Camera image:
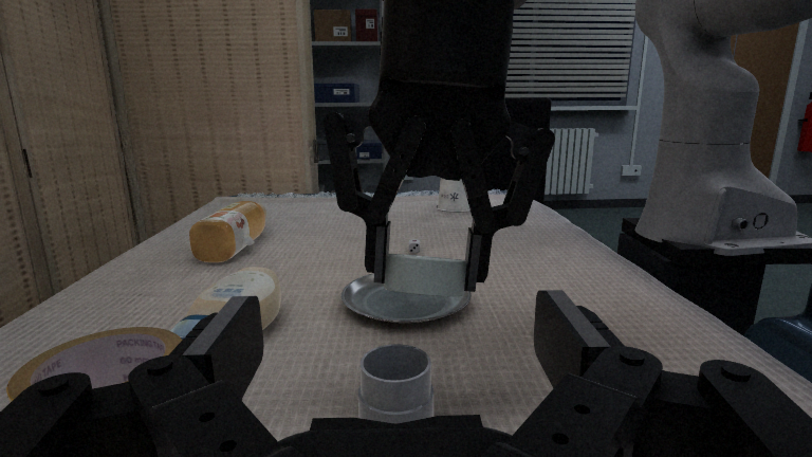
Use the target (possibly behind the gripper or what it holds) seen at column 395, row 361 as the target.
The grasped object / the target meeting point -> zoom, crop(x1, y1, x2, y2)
crop(340, 240, 540, 440)
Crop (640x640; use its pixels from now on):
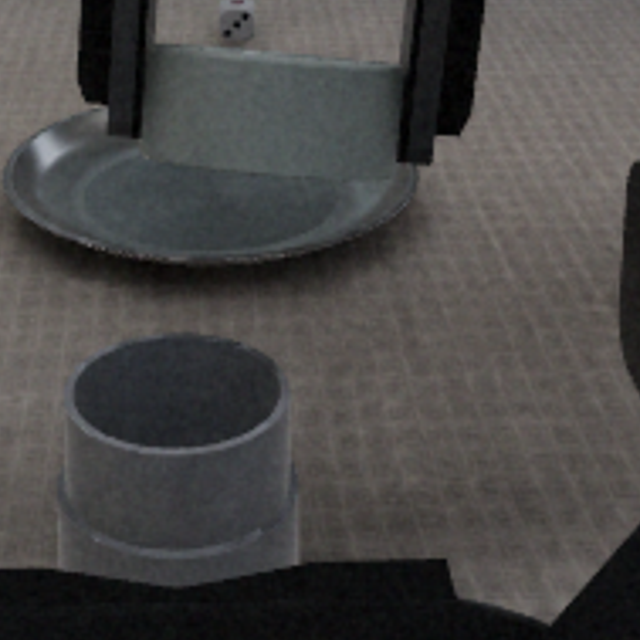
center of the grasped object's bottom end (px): (266, 164)
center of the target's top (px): (176, 388)
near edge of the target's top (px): (173, 454)
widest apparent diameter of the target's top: 225 px
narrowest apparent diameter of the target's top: 120 px
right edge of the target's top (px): (290, 388)
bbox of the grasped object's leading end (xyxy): [138, 148, 394, 181]
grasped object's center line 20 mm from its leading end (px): (275, 64)
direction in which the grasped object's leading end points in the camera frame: [-0.09, 1.00, -0.04]
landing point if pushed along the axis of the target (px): (266, 349)
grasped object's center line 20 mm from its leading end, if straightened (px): (267, 69)
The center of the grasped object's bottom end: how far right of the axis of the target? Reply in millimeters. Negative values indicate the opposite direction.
18.2
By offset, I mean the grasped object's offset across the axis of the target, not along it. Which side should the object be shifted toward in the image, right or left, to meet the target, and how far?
Left, 18.2 mm
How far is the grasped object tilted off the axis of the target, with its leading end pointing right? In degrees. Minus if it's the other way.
-5
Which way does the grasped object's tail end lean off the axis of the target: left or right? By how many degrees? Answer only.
right, 5 deg
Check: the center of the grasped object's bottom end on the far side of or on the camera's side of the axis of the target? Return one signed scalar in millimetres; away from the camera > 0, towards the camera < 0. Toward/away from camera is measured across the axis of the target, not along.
15.4
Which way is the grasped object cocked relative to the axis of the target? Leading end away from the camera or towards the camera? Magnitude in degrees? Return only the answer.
towards, 18 deg
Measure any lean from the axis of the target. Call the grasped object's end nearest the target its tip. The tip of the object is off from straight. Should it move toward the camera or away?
away
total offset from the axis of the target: 23.8 mm
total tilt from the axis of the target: 18 deg
